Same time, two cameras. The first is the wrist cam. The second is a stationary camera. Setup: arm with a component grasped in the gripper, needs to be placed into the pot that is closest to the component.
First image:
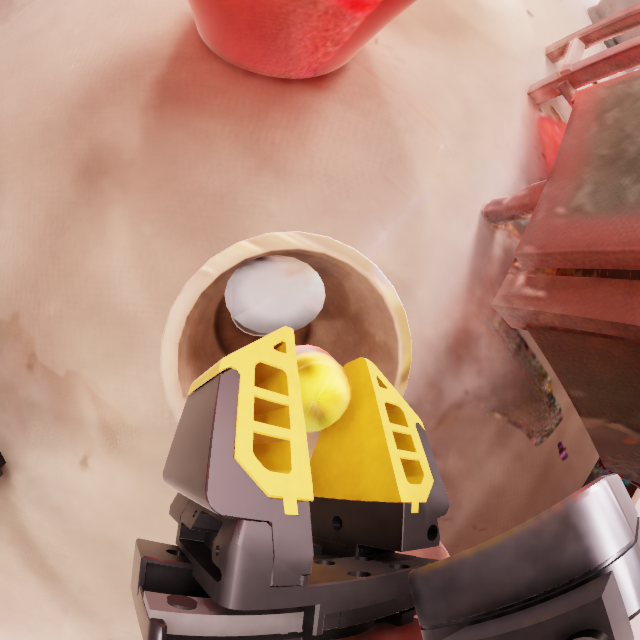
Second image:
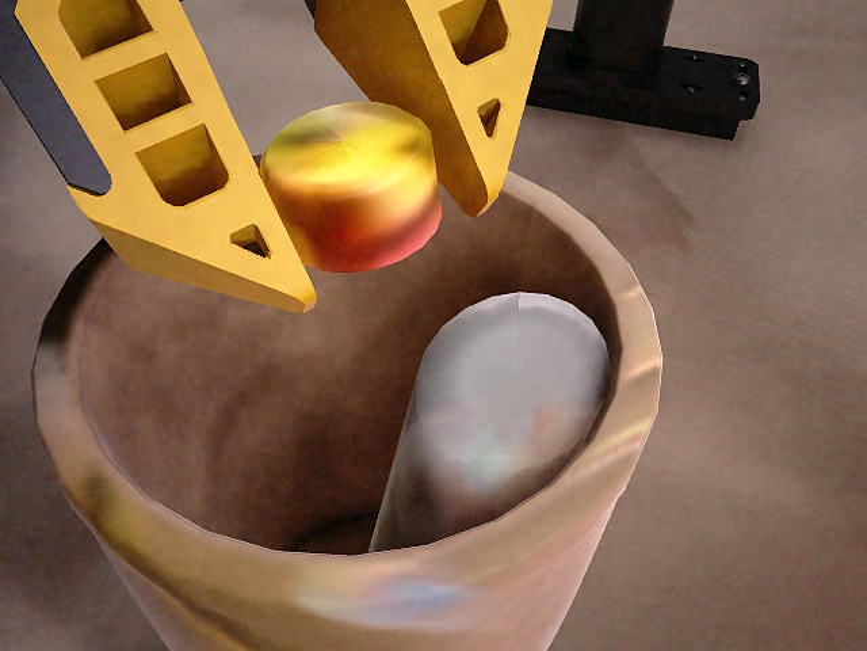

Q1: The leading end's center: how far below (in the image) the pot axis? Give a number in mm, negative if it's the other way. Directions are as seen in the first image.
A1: -1
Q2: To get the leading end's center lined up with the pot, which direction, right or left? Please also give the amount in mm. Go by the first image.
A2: right, 2 mm
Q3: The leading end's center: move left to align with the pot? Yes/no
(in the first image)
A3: no
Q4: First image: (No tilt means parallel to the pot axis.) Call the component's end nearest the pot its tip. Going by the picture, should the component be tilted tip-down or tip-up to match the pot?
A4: tip-down
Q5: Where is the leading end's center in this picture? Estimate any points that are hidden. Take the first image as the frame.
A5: (302, 380)
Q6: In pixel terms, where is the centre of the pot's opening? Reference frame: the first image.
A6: (295, 368)
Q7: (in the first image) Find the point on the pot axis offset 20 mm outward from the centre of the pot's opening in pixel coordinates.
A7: (304, 380)
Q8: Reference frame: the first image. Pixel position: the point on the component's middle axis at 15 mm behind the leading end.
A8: (313, 397)
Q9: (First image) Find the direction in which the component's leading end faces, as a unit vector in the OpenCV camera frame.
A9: [-0.32, -0.25, 0.91]
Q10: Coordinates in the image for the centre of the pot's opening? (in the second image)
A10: (355, 308)
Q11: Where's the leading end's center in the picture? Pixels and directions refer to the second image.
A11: (361, 219)
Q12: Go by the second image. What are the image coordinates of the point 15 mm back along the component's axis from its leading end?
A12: (345, 150)
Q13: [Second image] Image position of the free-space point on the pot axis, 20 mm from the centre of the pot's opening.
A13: (351, 235)
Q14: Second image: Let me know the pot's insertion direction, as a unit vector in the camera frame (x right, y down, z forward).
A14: [-0.03, 0.69, 0.72]
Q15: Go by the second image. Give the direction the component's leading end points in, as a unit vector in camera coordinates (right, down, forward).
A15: [0.12, 0.70, 0.70]
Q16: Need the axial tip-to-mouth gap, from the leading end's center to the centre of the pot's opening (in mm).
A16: 23 mm
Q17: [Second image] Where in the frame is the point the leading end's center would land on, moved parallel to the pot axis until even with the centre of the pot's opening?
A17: (365, 306)
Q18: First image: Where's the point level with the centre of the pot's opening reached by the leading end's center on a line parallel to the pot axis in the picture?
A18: (291, 366)
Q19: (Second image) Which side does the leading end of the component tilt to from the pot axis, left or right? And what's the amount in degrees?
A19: right, 8.5°
